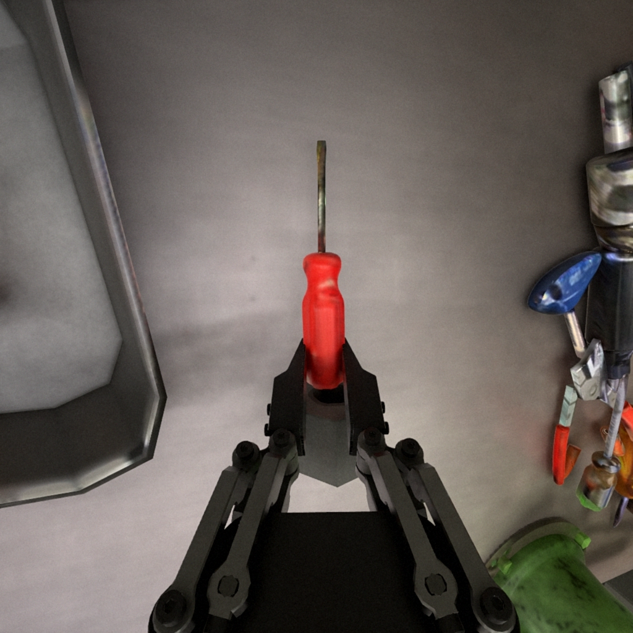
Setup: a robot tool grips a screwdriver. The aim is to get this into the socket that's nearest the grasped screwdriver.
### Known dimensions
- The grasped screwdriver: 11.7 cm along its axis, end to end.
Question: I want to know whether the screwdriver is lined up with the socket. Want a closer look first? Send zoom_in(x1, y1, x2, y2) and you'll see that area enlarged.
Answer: zoom_in(220, 260, 440, 480)
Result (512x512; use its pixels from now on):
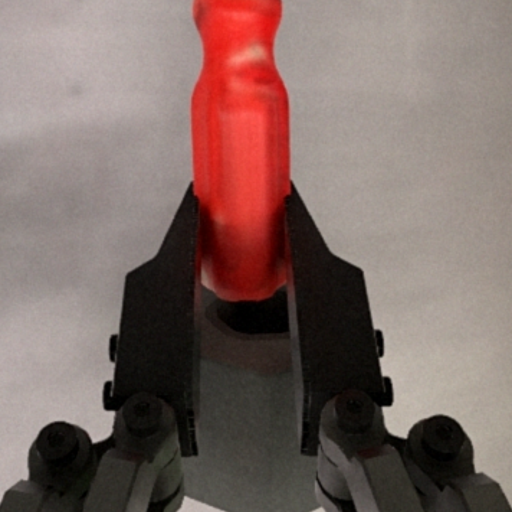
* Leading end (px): x=244, y=289
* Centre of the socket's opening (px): x=263, y=310
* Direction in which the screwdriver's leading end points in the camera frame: [0.03, 0.96, 0.27]
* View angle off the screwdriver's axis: 63.2 degrees
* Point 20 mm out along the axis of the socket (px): x=261, y=231
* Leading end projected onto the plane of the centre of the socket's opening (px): x=245, y=323
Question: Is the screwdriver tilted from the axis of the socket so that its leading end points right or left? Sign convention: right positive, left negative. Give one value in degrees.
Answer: -0.2
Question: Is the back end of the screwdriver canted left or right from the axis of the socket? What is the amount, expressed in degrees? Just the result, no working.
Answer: 0.2 degrees right
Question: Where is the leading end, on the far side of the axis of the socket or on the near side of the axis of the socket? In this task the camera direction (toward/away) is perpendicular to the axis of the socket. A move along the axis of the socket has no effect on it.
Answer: Near side
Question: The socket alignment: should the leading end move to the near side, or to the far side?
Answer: Far side
